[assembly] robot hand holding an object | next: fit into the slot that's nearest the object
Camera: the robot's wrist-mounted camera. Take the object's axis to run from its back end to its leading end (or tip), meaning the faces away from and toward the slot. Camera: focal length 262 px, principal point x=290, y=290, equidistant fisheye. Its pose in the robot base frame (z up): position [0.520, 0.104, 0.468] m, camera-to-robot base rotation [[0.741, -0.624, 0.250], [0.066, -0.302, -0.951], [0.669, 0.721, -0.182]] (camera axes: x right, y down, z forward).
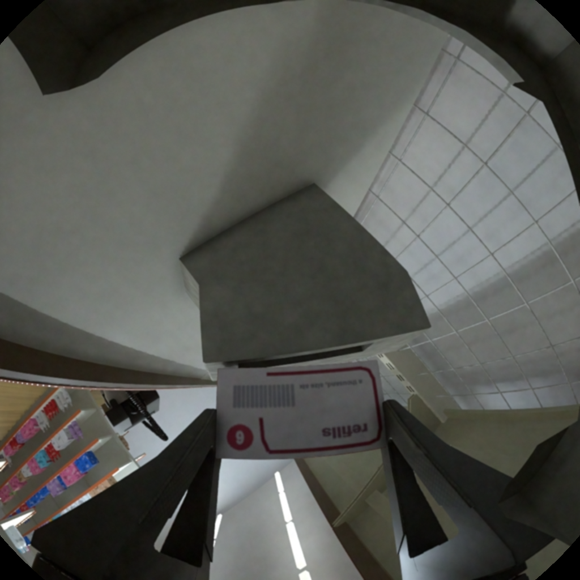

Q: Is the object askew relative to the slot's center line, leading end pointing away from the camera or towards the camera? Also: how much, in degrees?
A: 5° away
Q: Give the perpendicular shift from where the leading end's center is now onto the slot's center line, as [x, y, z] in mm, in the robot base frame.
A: [4.7, -11.7, 5.9]
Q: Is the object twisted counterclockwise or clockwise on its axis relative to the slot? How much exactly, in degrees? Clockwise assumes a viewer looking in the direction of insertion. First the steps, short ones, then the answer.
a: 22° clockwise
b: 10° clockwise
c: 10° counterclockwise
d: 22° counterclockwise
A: Across its leading end, its midline runs from x=221, y=372 to x=373, y=364
Matched to the slot, that would run from x=219, y=368 to x=368, y=368
So it's rolled about 10° counterclockwise
So: c
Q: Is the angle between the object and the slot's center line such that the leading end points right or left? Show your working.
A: Leading end at x=298, y=370
30 mm back along its center line: x=302, y=441
If it were straight, that would be at x=313, y=439
The difference has a component of 10.6 px left
At about 2.56 px/mm, that's 10.6 / 2.56 = 4.1 mm
Its back end leans asin(4.1 / 30) = 8° that way, so its leading end points right
So: Right
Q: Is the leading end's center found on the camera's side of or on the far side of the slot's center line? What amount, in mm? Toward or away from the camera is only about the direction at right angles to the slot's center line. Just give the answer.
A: 12.8 mm to the camera's side
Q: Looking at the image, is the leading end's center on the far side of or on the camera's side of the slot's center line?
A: Camera's side
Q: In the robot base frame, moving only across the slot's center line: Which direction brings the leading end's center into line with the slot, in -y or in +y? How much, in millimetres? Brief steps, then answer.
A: Move right ≈ 5.6 mm, along [0.86, 0.12, 0.49]
Move away from the camera ≈ 12.8 mm, along [-0.01, -0.97, 0.24]
y: 5.6 × 0.12 + 12.8 × -0.97 = -11.7 mm
So: 11.7 mm -y
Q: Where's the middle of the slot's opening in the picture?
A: x=308, y=358
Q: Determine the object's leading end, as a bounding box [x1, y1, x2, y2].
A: [217, 359, 377, 376]
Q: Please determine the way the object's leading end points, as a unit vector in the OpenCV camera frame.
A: [-0.05, -0.83, 0.55]
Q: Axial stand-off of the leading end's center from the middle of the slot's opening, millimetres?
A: 7.4 mm
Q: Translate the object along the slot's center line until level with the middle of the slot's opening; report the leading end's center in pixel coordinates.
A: x=294, y=353
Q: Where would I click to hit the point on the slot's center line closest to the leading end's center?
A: x=311, y=372
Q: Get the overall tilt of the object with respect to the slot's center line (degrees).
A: 9
